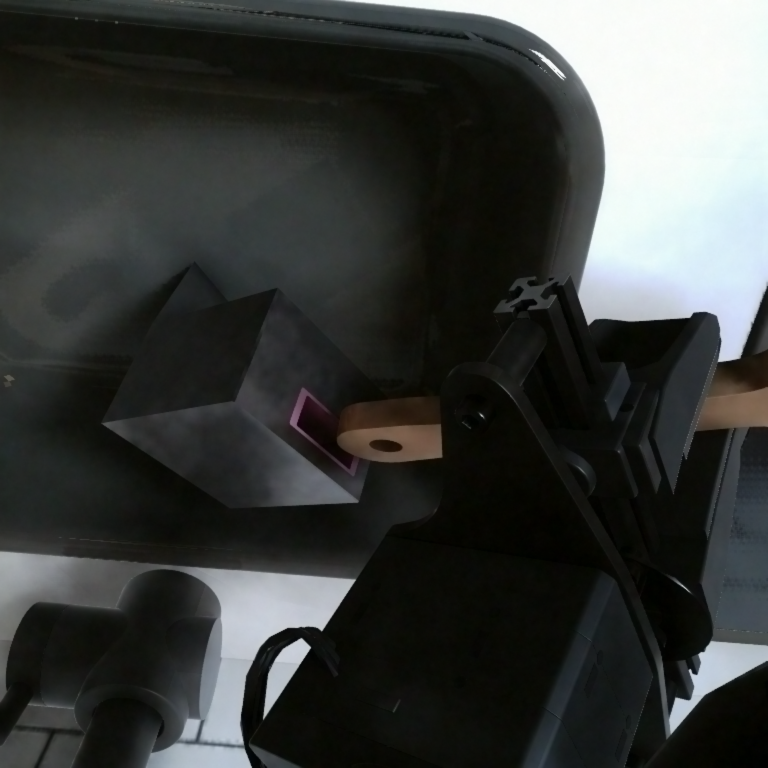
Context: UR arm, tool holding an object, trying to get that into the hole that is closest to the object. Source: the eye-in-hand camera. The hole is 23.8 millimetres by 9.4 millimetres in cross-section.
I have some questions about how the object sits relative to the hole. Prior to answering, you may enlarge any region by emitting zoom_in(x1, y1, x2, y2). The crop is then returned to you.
zoom_in(250, 340, 450, 540)
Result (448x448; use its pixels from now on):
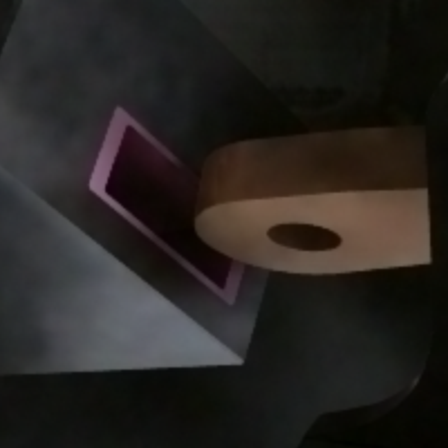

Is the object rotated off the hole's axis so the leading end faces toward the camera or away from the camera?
Toward

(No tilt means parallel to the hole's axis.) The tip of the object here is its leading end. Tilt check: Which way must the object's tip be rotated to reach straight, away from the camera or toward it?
The tip must be rotated 4° away from the camera.

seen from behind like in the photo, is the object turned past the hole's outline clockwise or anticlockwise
anticlockwise

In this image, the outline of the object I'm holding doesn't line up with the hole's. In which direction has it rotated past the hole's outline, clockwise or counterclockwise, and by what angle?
Counterclockwise, 8°.

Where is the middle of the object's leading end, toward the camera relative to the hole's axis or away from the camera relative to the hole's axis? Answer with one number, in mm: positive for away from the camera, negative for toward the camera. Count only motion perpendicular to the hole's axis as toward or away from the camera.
+5

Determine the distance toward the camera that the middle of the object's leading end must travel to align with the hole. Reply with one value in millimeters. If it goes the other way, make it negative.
+5
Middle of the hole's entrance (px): [176, 209]
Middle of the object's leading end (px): [214, 217]
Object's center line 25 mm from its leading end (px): [394, 197]
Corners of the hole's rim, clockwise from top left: [127, 122], [242, 225], [223, 291], [103, 191]
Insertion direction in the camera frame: [-0.81, 0.13, 0.58]
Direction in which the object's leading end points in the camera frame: [-0.84, 0.13, 0.52]
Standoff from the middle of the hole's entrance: 2 mm
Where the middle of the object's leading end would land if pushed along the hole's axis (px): [203, 218]
